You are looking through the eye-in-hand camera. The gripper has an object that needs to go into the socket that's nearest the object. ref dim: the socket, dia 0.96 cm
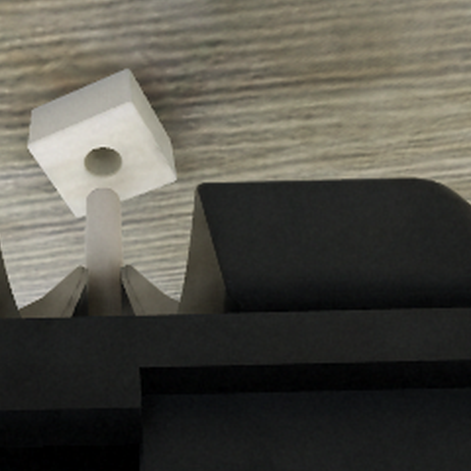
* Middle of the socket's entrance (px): (103, 163)
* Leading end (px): (103, 199)
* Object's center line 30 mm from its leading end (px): (103, 307)
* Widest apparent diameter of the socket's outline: 38 px
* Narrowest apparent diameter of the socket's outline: 29 px
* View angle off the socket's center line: 43 deg
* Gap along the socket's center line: 5 mm

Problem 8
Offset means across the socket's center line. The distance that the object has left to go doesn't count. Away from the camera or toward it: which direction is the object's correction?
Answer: Toward the camera.

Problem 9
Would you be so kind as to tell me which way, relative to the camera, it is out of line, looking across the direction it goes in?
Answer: Away from the camera
